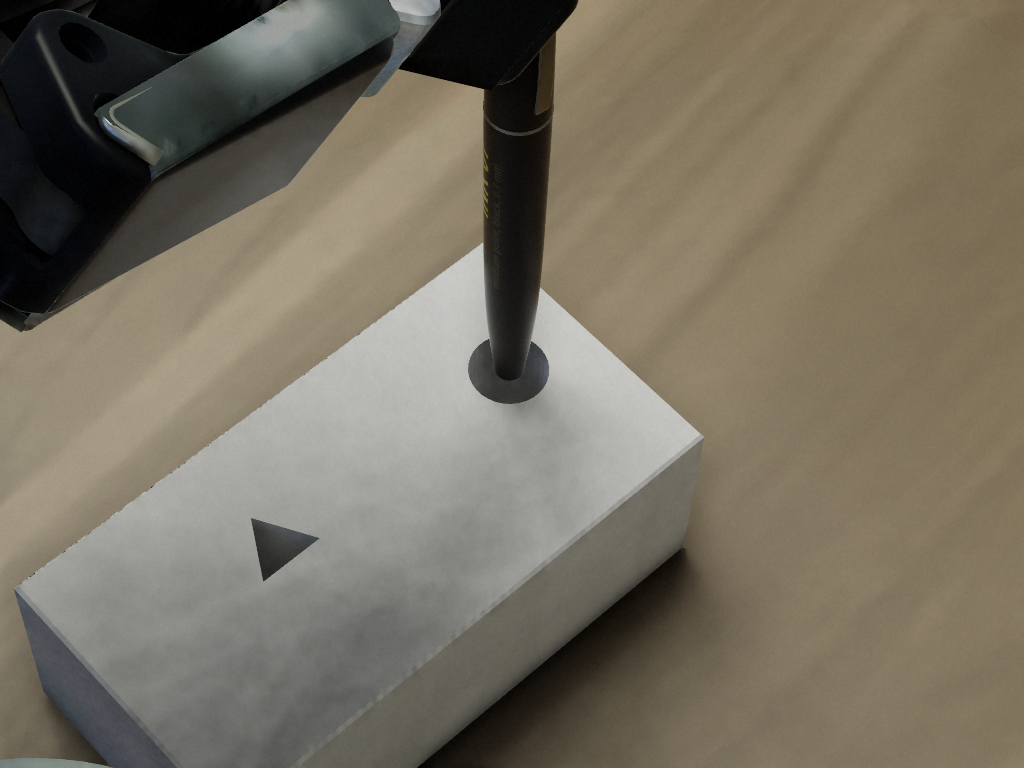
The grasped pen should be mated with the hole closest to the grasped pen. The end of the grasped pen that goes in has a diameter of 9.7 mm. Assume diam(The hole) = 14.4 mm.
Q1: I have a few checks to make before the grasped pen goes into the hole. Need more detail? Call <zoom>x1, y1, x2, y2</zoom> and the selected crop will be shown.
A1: <zoom>380, 230, 620, 470</zoom>
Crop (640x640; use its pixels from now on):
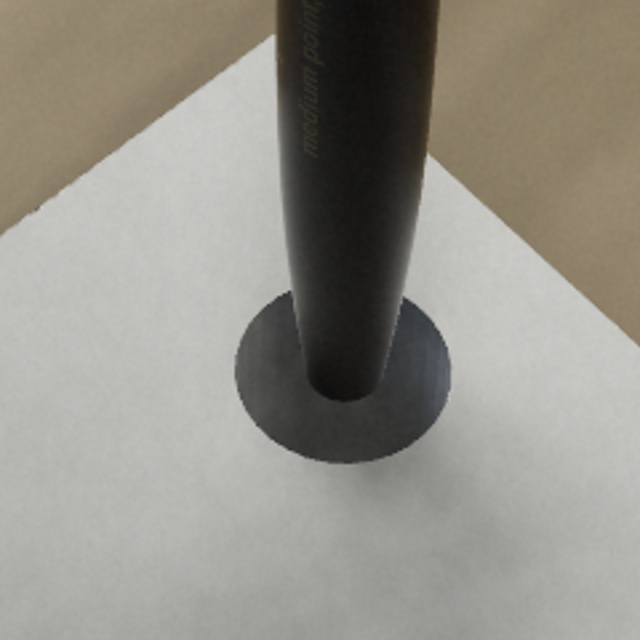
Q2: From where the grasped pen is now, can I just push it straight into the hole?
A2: Yes. It's lined up and straight, so push it straight in.
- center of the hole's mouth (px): [343, 370]
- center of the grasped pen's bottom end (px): [344, 368]
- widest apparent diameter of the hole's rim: 217 px
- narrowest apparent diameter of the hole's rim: 183 px
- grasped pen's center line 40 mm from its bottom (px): [357, 16]
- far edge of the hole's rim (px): [348, 279]
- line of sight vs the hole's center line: 32°
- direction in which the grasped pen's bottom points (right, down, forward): [-0.02, 0.54, 0.84]
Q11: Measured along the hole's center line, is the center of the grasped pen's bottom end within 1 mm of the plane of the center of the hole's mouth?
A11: yes
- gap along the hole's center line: 0.3 mm
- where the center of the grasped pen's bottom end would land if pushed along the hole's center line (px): [344, 371]
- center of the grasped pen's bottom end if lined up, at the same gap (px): [343, 368]
